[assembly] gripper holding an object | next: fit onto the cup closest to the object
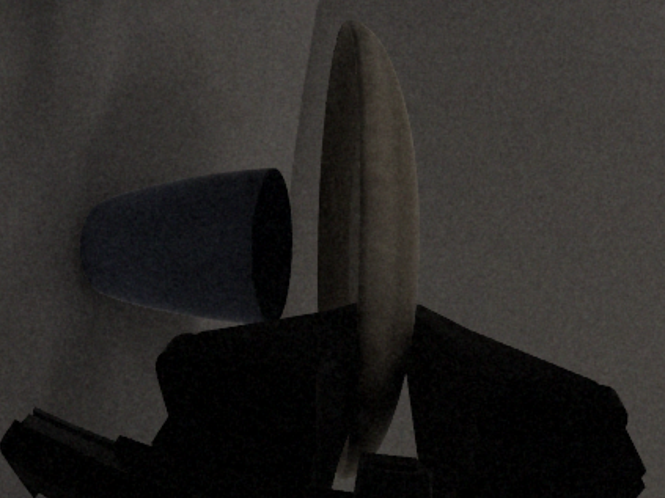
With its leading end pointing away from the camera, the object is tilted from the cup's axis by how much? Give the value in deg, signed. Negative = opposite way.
-11
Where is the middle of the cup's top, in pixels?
(275, 247)
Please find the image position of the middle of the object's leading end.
(327, 247)
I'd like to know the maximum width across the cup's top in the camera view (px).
158 px
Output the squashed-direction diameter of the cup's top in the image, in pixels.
42 px
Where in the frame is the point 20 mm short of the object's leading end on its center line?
(370, 248)
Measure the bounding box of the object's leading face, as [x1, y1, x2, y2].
[317, 20, 360, 479]
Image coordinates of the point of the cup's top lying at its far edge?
(292, 247)
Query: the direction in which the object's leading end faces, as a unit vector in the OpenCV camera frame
[-0.98, 0.00, -0.18]
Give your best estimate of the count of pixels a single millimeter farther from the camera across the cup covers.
0.5
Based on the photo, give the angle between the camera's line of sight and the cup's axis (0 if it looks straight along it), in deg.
75°
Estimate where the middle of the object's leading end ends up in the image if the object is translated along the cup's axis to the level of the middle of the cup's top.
(267, 246)
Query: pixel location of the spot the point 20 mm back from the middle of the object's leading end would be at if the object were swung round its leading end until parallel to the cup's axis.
(371, 248)
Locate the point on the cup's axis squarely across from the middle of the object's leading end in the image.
(330, 247)
